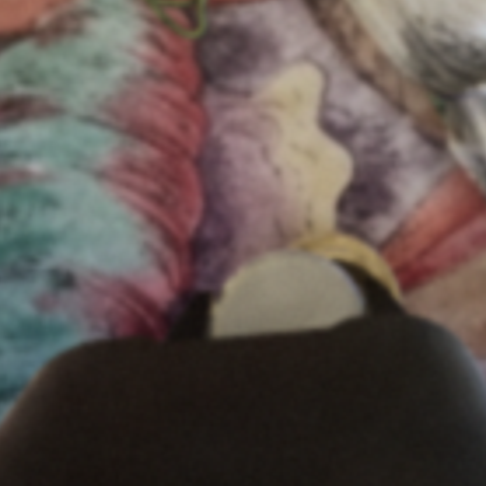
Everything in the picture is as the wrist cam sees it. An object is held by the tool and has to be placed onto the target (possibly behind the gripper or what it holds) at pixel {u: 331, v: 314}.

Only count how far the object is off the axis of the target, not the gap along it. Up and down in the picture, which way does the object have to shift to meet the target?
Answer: Up
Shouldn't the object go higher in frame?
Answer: Yes
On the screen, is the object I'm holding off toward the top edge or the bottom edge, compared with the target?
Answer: bottom
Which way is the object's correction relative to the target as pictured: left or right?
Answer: Right
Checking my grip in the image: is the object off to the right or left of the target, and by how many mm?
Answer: Left, 10.9 mm
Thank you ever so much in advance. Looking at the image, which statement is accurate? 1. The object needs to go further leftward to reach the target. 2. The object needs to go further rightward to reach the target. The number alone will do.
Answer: 2
